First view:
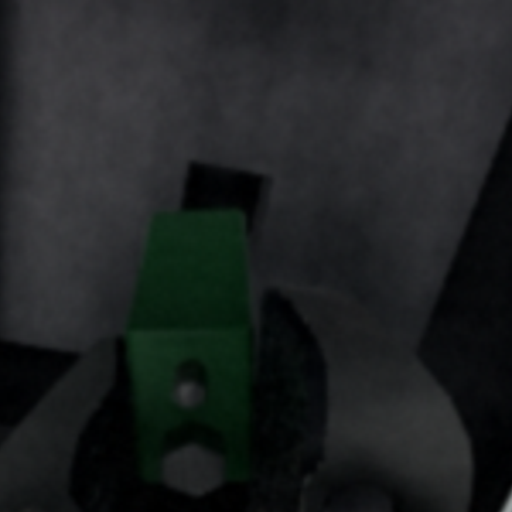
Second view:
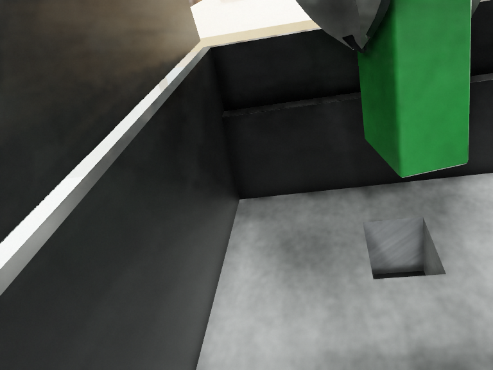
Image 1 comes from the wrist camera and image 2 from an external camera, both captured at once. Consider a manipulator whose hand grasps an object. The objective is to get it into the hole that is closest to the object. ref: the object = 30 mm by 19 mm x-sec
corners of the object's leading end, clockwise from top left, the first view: [150, 209], [244, 207], [244, 338], [159, 339]
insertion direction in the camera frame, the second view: [0.18, 0.88, 0.45]
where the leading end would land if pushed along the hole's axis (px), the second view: [414, 248]
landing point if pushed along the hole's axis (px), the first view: [203, 219]

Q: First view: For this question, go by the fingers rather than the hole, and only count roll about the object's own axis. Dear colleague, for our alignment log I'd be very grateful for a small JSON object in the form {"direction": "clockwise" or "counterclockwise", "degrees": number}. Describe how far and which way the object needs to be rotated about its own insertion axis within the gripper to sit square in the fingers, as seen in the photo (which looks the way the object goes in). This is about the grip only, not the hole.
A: {"direction": "clockwise", "degrees": 2}
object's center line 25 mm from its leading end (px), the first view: [196, 334]
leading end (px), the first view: [199, 277]

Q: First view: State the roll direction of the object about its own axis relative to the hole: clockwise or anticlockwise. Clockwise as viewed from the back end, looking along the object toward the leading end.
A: anticlockwise
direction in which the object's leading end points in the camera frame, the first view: [0.03, -0.54, 0.84]
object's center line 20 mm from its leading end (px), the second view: [409, 85]
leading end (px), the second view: [412, 151]

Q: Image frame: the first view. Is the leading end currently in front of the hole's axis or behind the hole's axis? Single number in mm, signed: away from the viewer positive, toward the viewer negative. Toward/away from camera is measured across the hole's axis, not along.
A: -3

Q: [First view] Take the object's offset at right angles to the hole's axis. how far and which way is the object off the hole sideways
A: 4 mm left
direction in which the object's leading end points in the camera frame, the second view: [0.19, 0.87, 0.45]
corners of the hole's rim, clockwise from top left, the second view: [362, 222], [423, 216], [446, 274], [373, 279]
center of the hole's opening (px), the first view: [218, 230]
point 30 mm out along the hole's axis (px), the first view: [217, 280]
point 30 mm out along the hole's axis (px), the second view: [396, 164]
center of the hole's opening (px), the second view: [400, 245]

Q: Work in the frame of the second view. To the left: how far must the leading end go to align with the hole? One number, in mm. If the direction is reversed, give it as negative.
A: 4

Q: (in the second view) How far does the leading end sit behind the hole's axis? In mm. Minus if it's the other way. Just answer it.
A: -1
